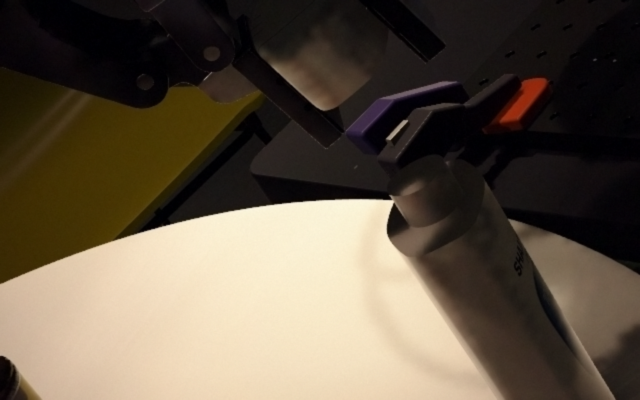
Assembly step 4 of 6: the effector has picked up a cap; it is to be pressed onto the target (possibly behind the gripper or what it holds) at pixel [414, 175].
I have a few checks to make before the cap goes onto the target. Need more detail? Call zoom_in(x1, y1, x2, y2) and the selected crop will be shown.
zoom_in(240, 0, 520, 280)
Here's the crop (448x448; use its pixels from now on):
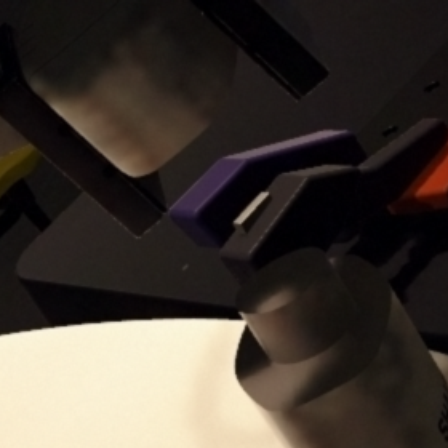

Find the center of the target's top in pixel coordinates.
(279,280)

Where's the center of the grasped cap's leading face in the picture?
(167,81)

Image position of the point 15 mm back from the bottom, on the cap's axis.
(107,25)

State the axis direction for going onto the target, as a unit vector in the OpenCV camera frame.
[0.52, 0.75, 0.41]

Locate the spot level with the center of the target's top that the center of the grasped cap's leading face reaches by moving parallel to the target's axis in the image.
(290,272)

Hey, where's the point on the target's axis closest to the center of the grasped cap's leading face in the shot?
(156,89)

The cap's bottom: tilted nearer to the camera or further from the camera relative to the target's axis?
Further

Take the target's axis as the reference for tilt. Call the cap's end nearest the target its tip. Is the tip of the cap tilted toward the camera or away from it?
away
